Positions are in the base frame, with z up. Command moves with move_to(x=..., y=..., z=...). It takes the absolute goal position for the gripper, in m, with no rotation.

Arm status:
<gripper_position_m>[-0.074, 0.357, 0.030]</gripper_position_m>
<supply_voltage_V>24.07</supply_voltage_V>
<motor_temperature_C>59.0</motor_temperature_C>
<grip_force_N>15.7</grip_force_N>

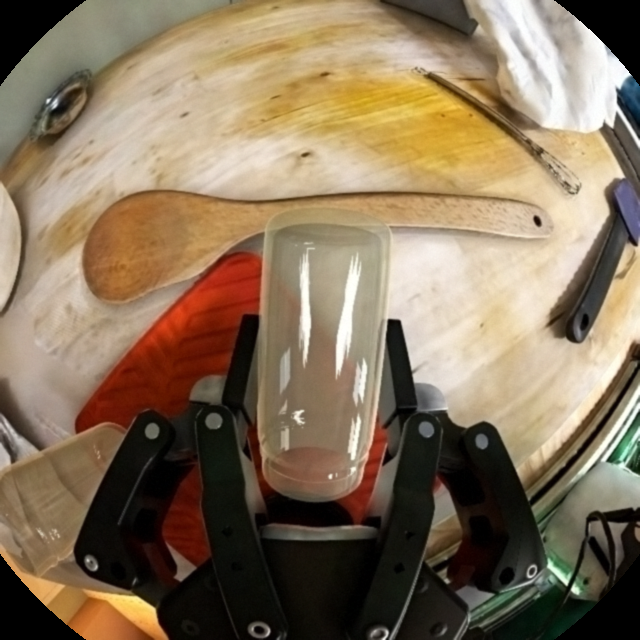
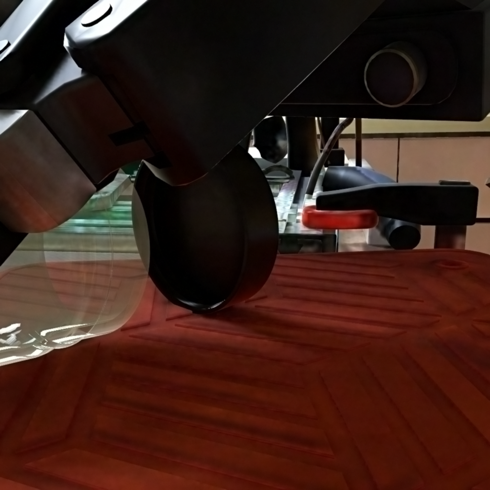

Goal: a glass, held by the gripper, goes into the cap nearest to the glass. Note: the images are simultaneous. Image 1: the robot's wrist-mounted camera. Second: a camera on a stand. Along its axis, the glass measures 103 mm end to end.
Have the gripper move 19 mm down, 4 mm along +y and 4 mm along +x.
move_to(x=-0.070, y=0.361, z=0.011)
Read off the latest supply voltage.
24.07 V
